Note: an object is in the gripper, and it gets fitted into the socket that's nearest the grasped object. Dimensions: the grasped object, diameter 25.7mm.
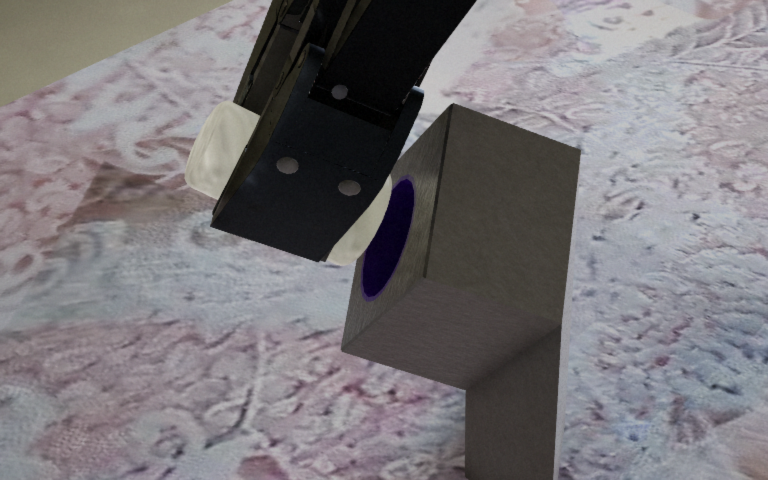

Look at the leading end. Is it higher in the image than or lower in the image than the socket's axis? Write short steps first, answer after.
Leading end at [367, 219], socket at [387, 237]
Gap along the axis ≈ 3.9 mm
Pushed straight in, it lands at [381, 224]
Its miss has a component of 11.3 px toward the top of the picture
Scale that way ≈ 4.21 px/mm
Offset = 11.3 / 4.21 = 2.7 mm
Answer: Higher
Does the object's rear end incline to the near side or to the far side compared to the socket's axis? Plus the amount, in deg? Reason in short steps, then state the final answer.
If it were straight, the object would be seen about 75° from end-on
It's seen about 73° from end-on
Its rear end leans 75 - 73 = 2° to the near side, so its leading end points to the far side
Answer: 2 degrees to the near side
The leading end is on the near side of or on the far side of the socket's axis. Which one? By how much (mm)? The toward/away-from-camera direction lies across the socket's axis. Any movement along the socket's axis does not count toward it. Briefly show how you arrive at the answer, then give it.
Leading end at [367, 219], socket at [387, 237]
Gap along the axis ≈ 3.9 mm
Pushed straight in, it lands at [381, 224]
Its miss has a component of 10.1 px to the far side
Scale that way ≈ 1.18 px/mm
Offset = 10.1 / 1.18 = 8.6 mm
Answer: 8.6 mm to the far side
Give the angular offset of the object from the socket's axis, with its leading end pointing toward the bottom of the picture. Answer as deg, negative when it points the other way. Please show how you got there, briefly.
Leading end at [367, 219]
30 mm back along its center line: [256, 166]
If it were straight, that would be at [250, 179]
The difference has a component of 14.5 px toward the top of the picture
At about 4.27 px/mm, that's 14.5 / 4.27 = 3.4 mm
Its rear end leans asin(3.4 / 30) = 7° that way, so its leading end points toward the bottom of the picture
Answer: 7
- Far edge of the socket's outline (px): [371, 232]
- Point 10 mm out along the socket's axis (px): [348, 224]
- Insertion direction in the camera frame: [0.91, 0.31, 0.28]
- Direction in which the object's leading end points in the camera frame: [0.86, 0.41, 0.31]
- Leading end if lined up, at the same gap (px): [372, 232]
